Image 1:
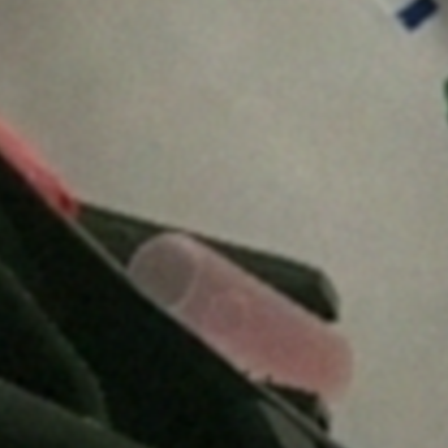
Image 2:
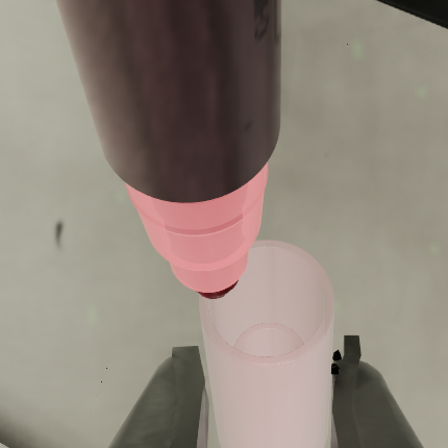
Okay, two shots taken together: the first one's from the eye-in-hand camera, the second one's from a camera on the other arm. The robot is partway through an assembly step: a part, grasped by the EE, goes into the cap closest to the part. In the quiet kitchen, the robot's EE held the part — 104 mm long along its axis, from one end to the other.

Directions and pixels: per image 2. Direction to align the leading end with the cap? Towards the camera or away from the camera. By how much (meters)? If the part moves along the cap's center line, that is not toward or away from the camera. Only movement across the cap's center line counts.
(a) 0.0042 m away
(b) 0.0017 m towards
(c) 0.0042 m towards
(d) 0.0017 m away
a
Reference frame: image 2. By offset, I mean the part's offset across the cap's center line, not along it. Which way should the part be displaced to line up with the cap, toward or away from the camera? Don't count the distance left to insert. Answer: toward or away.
away
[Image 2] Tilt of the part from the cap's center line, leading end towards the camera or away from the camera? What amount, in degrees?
0.4° away
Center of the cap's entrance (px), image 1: (162, 275)
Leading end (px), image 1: (72, 216)
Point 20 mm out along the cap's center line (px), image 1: (70, 216)
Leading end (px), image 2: (217, 287)
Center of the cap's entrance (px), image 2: (266, 300)
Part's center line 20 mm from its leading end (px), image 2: (201, 171)
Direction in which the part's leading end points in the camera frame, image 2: [0.02, 0.47, 0.88]
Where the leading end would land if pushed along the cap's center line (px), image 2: (225, 348)
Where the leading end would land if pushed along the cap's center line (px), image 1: (135, 257)
